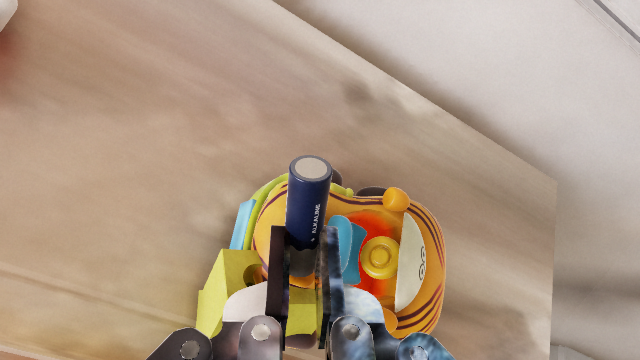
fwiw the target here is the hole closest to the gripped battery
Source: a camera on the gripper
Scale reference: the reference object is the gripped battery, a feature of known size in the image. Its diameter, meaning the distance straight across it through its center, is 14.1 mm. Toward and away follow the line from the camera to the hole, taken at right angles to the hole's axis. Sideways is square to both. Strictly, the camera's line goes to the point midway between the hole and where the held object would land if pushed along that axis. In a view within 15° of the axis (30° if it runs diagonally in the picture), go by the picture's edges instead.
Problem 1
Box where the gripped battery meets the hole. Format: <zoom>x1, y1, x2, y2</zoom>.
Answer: <zoom>210, 140, 430, 360</zoom>
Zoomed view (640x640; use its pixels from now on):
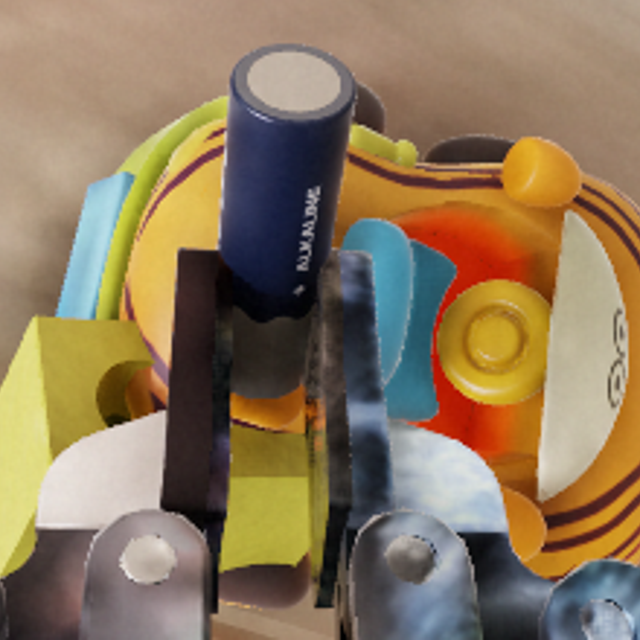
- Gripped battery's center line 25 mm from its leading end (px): [275, 238]
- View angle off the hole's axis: 38°
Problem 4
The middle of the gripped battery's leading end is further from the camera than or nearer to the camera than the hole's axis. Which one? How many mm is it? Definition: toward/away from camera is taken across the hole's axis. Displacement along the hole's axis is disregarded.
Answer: 2.6 mm nearer
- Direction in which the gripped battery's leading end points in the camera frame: [-0.11, 0.75, 0.65]
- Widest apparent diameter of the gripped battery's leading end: 102 px
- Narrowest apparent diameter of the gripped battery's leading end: 82 px
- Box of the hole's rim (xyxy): [96, 359, 193, 448]
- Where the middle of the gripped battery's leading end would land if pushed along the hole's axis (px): [200, 454]
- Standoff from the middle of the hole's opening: 23.6 mm
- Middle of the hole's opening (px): [145, 402]
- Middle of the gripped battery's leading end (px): [259, 364]
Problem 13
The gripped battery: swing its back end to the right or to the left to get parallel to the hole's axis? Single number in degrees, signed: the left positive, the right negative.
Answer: -16
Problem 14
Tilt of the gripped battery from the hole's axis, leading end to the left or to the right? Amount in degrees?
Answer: 16° right
